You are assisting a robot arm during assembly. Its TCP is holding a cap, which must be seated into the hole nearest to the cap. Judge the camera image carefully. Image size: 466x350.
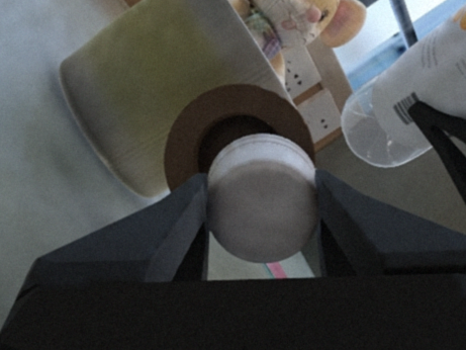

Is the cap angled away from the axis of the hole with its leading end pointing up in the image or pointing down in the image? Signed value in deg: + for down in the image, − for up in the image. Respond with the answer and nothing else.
-24

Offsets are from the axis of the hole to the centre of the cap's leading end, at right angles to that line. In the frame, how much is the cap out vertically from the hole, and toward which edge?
8 mm, toward the bottom edge

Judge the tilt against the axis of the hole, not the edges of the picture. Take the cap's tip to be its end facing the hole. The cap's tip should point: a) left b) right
b
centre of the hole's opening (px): (238, 159)
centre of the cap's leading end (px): (262, 185)
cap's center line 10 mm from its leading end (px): (263, 201)
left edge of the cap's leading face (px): (207, 187)
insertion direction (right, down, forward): [0.08, 0.16, 0.98]
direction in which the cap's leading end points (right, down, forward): [0.00, -0.24, 0.97]
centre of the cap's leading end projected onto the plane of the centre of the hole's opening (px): (269, 183)
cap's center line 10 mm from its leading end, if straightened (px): (259, 186)
